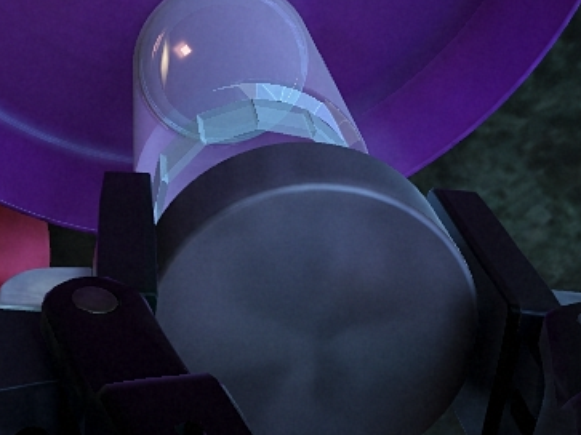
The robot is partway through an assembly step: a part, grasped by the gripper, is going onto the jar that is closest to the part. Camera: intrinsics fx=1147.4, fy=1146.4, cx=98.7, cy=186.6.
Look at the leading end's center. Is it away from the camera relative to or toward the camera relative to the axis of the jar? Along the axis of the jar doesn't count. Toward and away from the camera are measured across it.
toward

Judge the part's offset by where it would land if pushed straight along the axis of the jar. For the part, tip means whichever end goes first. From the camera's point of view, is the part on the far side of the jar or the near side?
The near side

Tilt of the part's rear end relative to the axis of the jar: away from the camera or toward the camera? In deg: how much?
1.0° toward

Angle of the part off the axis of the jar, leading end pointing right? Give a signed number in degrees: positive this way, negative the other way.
-1.1

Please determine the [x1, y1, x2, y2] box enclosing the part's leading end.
[138, 141, 449, 416]

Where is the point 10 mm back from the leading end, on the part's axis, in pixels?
(304, 321)

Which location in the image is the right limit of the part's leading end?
(447, 248)

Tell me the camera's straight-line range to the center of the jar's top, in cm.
19.4 cm

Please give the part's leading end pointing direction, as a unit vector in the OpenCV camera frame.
[0.01, -0.38, 0.92]

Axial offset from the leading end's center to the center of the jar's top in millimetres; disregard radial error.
33.2 mm

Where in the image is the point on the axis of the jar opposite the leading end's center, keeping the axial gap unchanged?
(285, 327)

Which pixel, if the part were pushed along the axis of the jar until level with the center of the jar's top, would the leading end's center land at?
(267, 188)

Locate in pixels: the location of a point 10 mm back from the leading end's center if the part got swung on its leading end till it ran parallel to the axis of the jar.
(303, 322)
